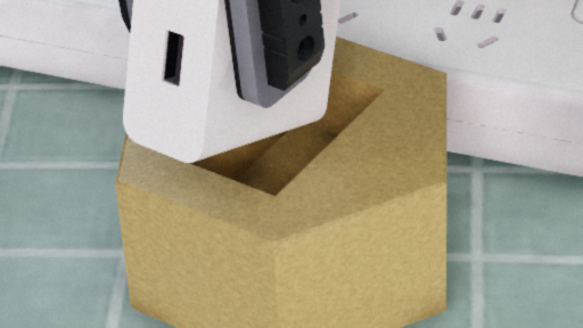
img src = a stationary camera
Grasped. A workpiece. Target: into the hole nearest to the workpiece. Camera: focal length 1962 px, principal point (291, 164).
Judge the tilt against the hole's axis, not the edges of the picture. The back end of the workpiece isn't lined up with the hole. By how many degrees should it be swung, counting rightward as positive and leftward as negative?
-10°

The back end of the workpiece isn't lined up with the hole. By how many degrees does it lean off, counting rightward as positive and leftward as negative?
+10°

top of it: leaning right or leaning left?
right

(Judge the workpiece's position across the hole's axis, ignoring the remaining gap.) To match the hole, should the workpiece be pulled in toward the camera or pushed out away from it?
Pushed out

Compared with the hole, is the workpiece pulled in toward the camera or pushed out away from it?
Pulled in

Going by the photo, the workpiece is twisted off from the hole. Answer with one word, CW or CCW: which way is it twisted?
CW

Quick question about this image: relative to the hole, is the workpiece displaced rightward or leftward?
It's displaced leftward.

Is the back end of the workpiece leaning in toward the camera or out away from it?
away

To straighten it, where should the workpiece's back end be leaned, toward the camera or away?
It should be leaned toward the camera.
